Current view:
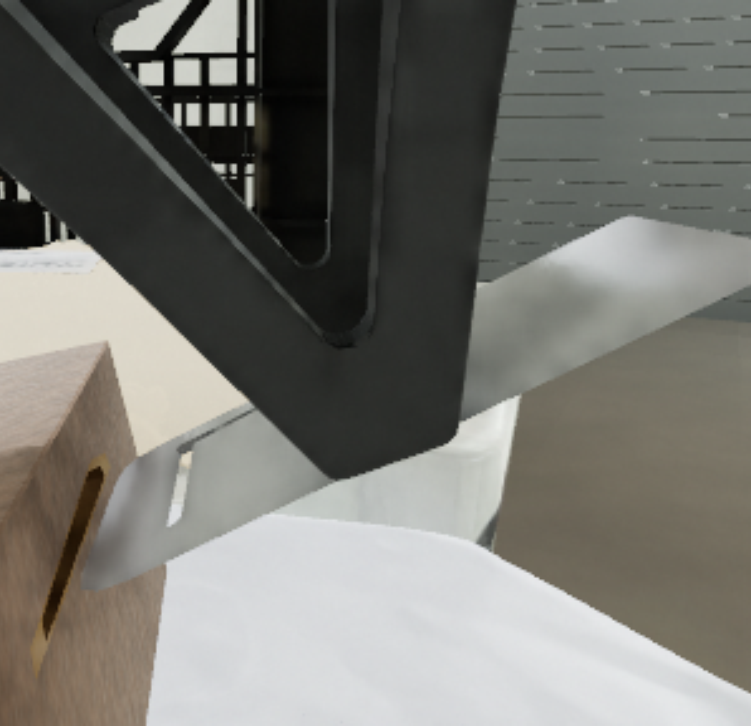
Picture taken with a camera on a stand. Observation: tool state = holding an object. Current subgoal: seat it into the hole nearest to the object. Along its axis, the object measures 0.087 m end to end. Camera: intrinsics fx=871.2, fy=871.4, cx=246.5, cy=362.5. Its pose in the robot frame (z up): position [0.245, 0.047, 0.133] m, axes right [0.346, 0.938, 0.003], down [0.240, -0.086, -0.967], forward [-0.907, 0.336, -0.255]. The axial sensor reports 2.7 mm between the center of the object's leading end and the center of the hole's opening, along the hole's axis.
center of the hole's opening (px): [76, 527]
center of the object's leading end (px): [98, 522]
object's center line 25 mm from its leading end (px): [263, 443]
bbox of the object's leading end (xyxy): [71, 472, 118, 590]
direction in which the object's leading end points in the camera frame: [-0.89, 0.44, 0.11]
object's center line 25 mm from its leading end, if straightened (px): [279, 485]
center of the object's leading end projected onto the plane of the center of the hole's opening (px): [79, 526]
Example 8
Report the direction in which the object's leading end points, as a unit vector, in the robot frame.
[-0.31, -0.83, -0.46]
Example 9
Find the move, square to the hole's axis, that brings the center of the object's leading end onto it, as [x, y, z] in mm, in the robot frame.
[1.3, -0.6, 0.5]
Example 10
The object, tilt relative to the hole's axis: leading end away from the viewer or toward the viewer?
away
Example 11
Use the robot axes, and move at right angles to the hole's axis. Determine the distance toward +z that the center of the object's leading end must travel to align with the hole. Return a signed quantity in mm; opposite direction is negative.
0.5
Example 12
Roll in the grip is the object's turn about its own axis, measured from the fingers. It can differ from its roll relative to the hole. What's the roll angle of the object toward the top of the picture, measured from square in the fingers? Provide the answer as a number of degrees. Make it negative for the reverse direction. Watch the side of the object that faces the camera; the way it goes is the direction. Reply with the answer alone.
1
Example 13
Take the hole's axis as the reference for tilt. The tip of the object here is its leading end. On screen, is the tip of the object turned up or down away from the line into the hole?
down
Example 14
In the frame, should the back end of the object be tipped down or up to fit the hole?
down
